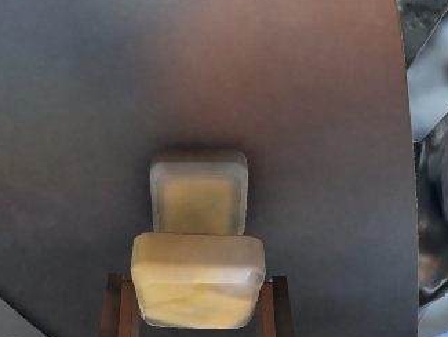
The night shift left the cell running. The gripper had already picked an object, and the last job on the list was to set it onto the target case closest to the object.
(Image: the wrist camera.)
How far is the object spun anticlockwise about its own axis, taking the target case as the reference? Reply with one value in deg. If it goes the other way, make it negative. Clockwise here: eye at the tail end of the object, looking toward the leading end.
-2
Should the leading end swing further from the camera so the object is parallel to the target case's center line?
yes
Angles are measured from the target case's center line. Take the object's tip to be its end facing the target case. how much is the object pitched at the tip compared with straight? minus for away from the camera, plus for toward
+16°
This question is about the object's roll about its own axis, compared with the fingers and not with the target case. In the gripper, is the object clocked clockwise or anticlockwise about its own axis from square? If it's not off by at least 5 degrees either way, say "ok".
ok
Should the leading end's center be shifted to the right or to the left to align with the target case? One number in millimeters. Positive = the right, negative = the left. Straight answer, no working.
0.2
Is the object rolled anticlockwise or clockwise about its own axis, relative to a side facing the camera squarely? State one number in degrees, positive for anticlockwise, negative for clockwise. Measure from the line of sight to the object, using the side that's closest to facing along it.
-1
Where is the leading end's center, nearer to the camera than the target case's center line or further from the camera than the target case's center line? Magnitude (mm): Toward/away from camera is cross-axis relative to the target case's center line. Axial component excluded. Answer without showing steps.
nearer, 6.4 mm
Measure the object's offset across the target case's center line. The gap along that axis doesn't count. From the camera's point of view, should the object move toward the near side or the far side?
Toward the far side.
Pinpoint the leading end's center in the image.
(197, 265)
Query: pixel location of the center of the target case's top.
(198, 209)
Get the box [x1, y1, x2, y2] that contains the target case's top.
[153, 171, 244, 242]
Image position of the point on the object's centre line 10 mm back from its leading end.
(197, 297)
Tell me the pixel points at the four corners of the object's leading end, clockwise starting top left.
(132, 228), (265, 233), (250, 293), (141, 290)
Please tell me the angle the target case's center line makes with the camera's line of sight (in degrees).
37 degrees
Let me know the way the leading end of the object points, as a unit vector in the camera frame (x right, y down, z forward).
[-0.04, -0.62, 0.78]
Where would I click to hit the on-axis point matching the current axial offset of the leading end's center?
(197, 281)
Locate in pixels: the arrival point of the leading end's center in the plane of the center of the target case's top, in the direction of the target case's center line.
(198, 194)
